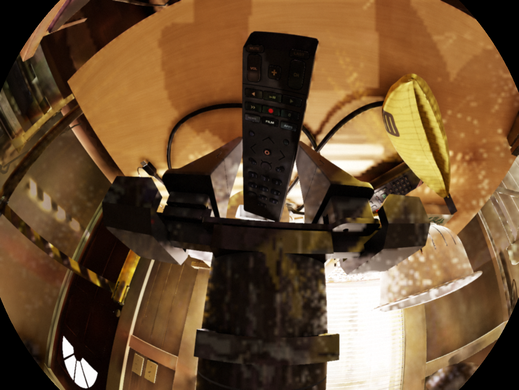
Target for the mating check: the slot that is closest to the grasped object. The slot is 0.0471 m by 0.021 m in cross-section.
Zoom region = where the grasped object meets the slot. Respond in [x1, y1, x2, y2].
[150, 120, 350, 320]
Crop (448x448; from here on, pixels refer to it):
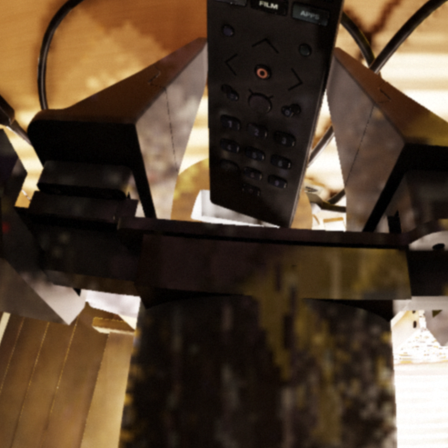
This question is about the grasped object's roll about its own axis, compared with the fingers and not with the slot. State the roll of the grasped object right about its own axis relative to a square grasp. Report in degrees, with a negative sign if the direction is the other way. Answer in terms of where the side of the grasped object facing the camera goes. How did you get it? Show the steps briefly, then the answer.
Across its leading end, its midline runs from (216, 191) to (294, 218)
Square in the fingers, that would run from (212, 201) to (295, 207)
So it's rolled about 18° left
Answer: -18
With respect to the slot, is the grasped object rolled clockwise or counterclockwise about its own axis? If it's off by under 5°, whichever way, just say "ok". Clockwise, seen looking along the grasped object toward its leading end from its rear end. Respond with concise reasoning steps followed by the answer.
Across its leading end, its midline runs from (216, 191) to (294, 218)
Matched to the slot, that would run from (213, 198) to (295, 211)
So it's rolled about 12° clockwise
Answer: Clockwise
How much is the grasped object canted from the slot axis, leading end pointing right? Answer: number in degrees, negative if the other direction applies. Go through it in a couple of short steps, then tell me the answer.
Leading end at (254, 205)
50 mm back along its center line: (261, 138)
If it were straight, that would be at (264, 139)
The difference has a component of 2.5 px left
At about 2.31 px/mm, that's 2.5 / 2.31 = 1.1 mm
Its rear end leans asin(1.1 / 50) = 1° that way, so its leading end points right
Answer: +1
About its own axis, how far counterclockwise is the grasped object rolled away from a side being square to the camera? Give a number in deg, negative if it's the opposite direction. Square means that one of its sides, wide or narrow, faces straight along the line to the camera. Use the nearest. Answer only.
-15
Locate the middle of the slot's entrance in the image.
(237, 211)
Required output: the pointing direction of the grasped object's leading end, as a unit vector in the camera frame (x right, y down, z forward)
[-0.05, 0.64, 0.77]
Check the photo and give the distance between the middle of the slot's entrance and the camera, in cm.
23.3 cm
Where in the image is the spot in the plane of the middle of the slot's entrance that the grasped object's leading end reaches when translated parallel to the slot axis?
(253, 214)
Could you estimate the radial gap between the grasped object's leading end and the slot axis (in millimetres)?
8.7
